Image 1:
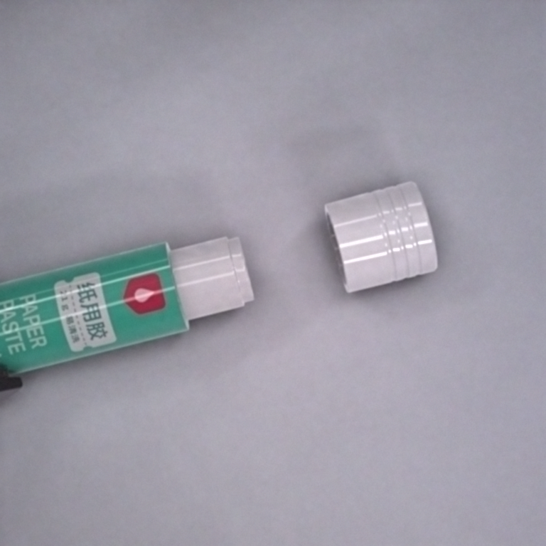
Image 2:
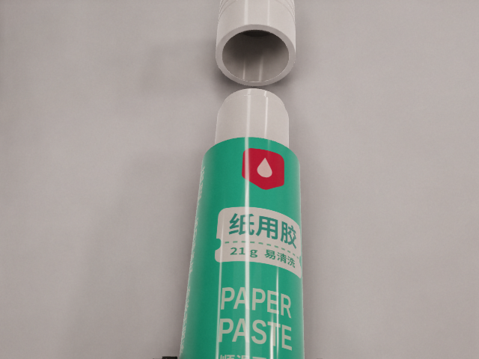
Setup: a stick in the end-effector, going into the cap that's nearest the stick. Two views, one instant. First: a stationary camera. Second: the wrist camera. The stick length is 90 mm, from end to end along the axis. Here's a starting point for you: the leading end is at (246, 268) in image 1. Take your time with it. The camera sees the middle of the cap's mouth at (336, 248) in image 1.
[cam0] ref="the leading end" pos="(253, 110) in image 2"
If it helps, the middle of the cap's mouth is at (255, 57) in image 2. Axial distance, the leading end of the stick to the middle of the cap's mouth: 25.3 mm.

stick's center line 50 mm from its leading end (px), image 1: (68, 313)
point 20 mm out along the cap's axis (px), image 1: (265, 266)
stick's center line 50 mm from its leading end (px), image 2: (245, 282)
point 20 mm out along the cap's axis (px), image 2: (253, 104)
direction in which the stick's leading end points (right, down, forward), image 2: [0.05, -0.83, 0.55]
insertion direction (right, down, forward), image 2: [0.04, -0.83, 0.56]
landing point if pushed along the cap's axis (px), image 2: (255, 49)
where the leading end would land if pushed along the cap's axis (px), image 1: (336, 245)
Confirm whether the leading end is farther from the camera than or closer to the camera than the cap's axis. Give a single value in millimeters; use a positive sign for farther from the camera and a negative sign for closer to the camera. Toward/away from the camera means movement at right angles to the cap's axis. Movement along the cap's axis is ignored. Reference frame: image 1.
-3.1
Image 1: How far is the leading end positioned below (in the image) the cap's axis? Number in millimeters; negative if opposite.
-0.9
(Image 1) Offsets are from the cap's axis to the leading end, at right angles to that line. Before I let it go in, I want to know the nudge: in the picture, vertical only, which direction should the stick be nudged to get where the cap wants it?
Down
